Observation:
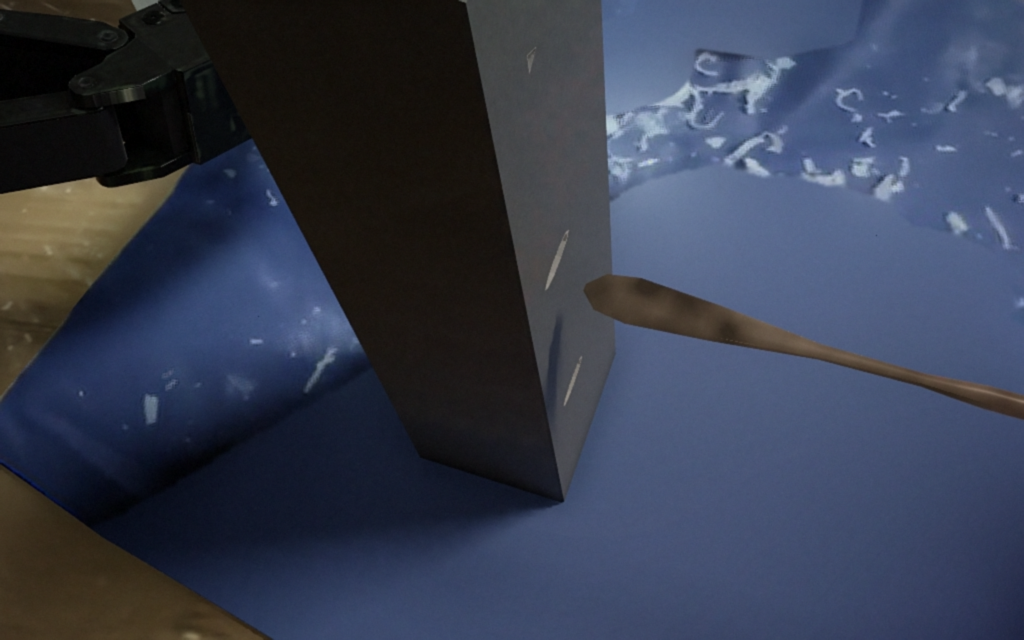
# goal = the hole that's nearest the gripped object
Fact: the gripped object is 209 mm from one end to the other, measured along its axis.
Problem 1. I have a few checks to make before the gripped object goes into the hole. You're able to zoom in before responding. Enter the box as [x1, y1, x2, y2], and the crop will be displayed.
[500, 100, 760, 360]
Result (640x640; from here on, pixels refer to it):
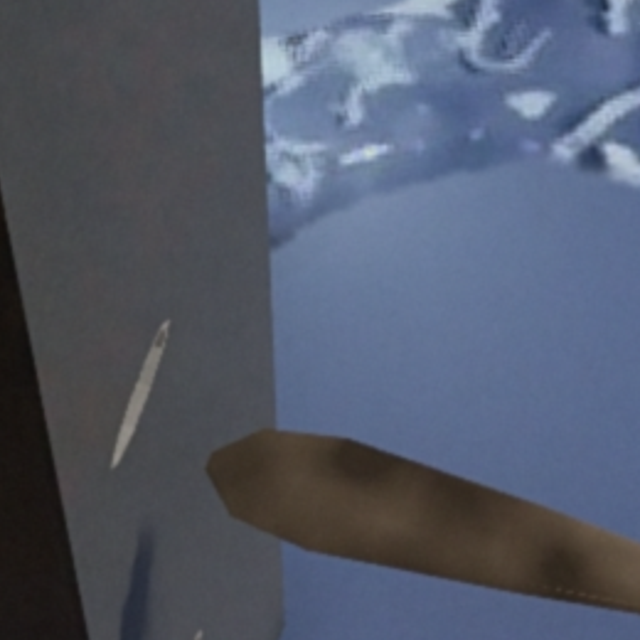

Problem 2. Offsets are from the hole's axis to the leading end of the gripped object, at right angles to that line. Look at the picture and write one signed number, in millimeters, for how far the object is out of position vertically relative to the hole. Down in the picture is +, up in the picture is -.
+3.5 mm

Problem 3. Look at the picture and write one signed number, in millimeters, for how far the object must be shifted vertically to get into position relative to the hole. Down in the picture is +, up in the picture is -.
-3.5 mm
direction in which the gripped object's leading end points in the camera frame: [-0.93, -0.26, 0.25]
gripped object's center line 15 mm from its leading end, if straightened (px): [408, 514]

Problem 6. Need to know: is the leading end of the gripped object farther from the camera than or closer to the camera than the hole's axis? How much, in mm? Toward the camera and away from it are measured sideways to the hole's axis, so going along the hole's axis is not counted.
7.1 mm farther
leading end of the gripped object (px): [208, 461]
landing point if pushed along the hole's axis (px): [148, 445]
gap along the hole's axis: 4.6 mm
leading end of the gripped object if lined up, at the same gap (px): [203, 409]
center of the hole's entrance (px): [140, 393]
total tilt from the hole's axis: 1 deg
